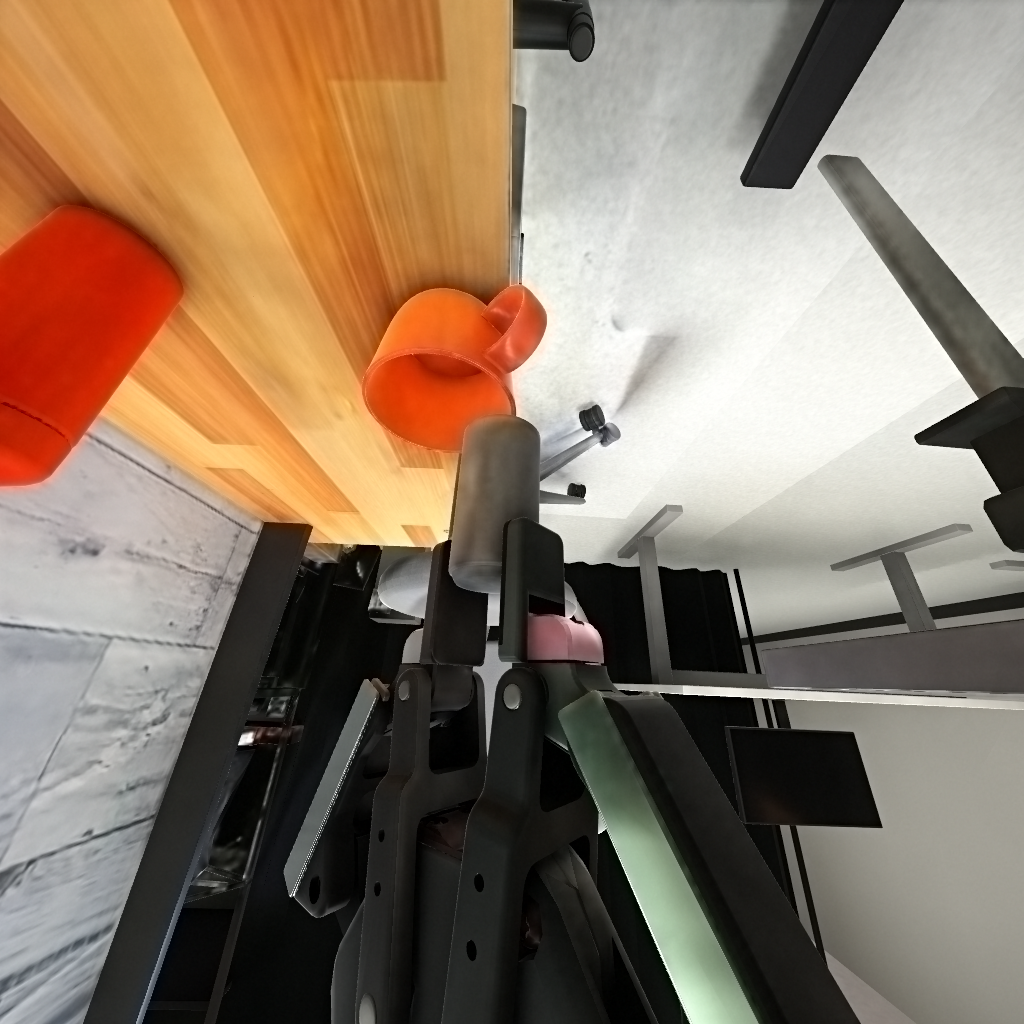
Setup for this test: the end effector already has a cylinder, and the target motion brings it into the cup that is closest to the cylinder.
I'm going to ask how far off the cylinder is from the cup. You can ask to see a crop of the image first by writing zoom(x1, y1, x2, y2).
zoom(210, 310, 650, 750)
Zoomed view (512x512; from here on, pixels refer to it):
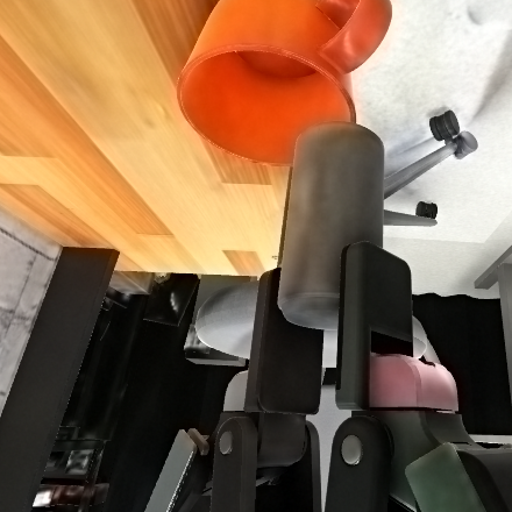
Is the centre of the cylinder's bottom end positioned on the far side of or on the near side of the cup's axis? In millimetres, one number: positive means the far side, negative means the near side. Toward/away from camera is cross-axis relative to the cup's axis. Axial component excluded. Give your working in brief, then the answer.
Leading end at (340, 149), cup at (268, 117)
Gap along the axis ≈ 12.3 mm
Pushed straight in, it lands at (342, 118)
Its miss has a component of 10.3 px to the near side
Scale that way ≈ 1.99 px/mm
Offset = 10.3 / 1.99 = 5.2 mm
Answer: -5.2
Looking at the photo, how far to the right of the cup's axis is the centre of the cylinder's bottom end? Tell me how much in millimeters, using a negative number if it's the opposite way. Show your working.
Leading end at (340, 149), cup at (268, 117)
Gap along the axis ≈ 12.3 mm
Pushed straight in, it lands at (342, 118)
Its miss has a component of 73.0 px right
Scale that way ≈ 3.05 px/mm
Offset = 73.0 / 3.05 = 23.9 mm
Answer: 23.9
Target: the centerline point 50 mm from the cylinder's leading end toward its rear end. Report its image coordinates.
(330, 302)
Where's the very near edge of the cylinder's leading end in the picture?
(347, 120)
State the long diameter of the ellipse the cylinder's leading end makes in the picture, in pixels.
89 px
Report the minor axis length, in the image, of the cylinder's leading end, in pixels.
54 px
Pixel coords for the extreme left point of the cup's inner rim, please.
(183, 105)
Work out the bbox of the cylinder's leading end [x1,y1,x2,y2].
[295, 119, 384, 173]
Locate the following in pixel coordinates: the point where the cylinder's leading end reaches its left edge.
(295, 142)
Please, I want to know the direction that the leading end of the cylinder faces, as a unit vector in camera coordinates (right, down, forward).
[0.04, -0.91, 0.42]
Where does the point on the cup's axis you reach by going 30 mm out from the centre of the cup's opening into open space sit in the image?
(256, 196)
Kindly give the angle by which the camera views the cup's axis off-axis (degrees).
51°
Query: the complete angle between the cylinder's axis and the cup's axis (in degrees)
0°
